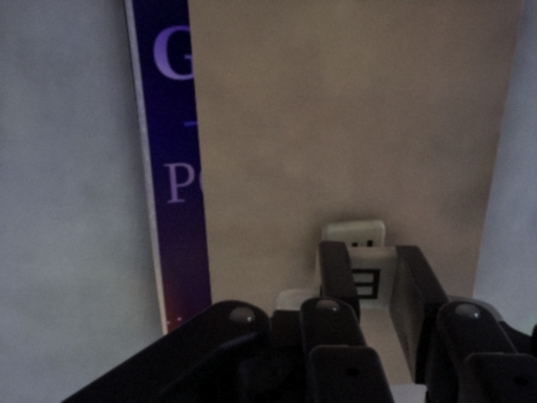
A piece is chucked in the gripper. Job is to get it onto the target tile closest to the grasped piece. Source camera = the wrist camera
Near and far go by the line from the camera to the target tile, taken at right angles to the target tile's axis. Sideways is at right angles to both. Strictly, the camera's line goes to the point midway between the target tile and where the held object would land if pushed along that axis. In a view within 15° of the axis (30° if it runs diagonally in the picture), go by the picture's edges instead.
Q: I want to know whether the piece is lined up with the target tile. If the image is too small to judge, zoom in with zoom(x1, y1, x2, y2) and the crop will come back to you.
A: zoom(310, 190, 450, 330)
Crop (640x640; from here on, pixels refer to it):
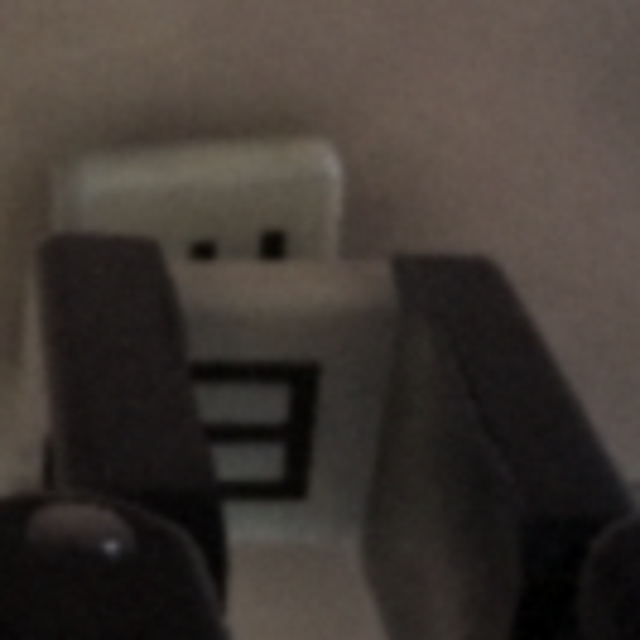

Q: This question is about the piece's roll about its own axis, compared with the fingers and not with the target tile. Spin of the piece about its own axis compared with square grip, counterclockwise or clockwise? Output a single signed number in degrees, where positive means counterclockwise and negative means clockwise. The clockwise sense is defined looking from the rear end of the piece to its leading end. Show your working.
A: Across its leading end, its midline runs from (91, 380) to (391, 381)
Square in the fingers, that would run from (91, 374) to (390, 387)
So it's rolled about 3° counterclockwise
Final answer: 3

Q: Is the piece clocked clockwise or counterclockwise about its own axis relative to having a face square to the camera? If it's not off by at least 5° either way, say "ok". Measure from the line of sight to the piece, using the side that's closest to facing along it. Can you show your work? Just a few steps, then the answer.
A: Across its leading end, its midline runs from (91, 380) to (391, 381)
Square to the camera, that would run from (93, 404) to (391, 356)
So it's rolled about 12° clockwise
Final answer: clockwise

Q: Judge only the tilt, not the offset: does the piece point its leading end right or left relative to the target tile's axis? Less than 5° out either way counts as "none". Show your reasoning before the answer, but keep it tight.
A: Leading end at (241, 380)
10 mm back along its center line: (259, 482)
If it were straight, that would be at (281, 472)
The difference has a component of 24.3 px left
At about 16.42 px/mm, that's 24.3 / 16.42 = 1.5 mm
Its rear end leans asin(1.5 / 10) = 9° that way, so its leading end points right
Final answer: right
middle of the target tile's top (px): (200, 291)
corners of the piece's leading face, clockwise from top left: (97, 258), (406, 258), (377, 496), (85, 495)
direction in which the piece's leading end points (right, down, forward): [0.02, -0.52, 0.86]
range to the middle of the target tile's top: 18.8 cm
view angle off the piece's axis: 39°

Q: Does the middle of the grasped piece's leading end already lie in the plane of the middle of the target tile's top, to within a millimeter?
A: no
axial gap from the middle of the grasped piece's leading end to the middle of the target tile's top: 11.4 mm
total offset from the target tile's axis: 0.4 mm
